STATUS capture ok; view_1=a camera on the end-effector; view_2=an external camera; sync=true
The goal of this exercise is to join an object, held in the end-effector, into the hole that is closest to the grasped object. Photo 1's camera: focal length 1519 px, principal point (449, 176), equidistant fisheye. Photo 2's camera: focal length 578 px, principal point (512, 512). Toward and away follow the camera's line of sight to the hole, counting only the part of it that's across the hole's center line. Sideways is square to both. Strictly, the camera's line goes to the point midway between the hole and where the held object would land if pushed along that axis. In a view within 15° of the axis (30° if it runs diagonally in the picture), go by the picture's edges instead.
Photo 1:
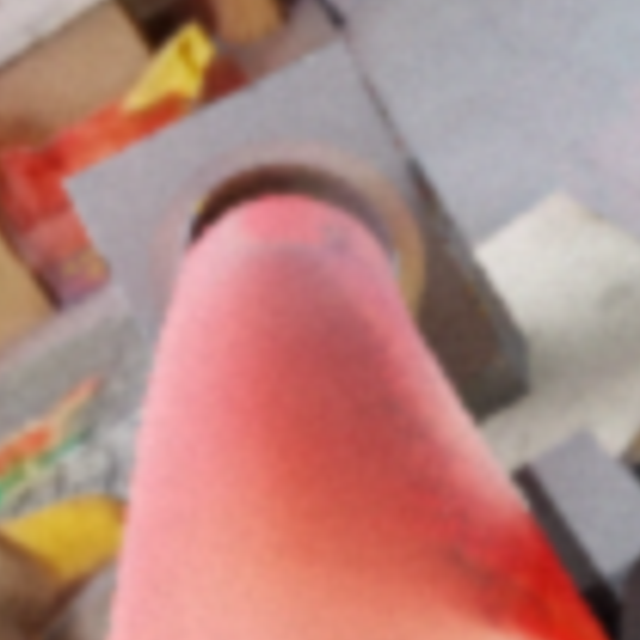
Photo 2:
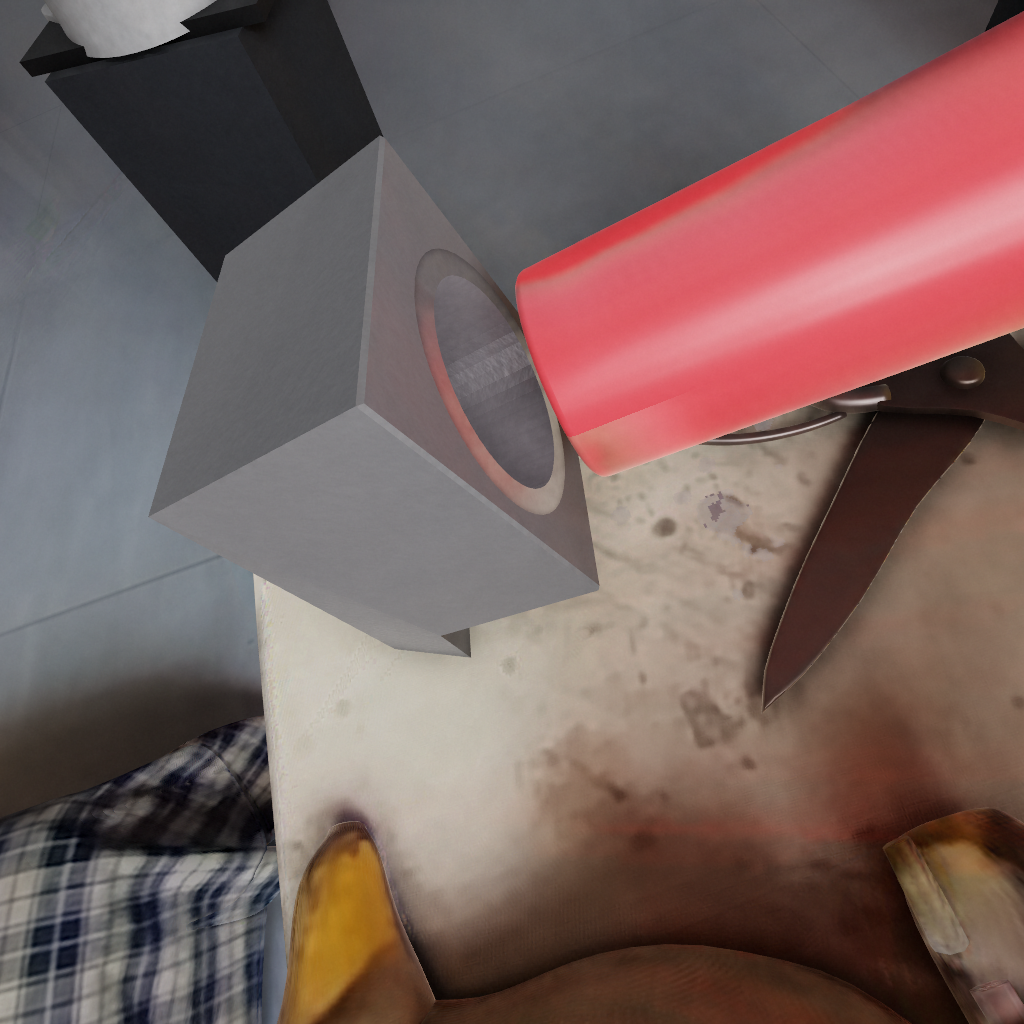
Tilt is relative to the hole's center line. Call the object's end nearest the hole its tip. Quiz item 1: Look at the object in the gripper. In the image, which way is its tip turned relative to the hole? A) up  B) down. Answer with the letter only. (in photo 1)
A

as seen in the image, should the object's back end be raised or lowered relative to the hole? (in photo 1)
it should be raised.

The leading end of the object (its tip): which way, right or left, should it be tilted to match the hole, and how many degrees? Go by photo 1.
Right, 3.8°

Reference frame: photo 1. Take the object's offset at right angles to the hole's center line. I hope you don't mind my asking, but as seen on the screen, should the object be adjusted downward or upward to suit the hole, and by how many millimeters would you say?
Upward, 4.0 mm

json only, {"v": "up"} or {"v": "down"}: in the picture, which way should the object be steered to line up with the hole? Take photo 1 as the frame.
{"v": "up"}
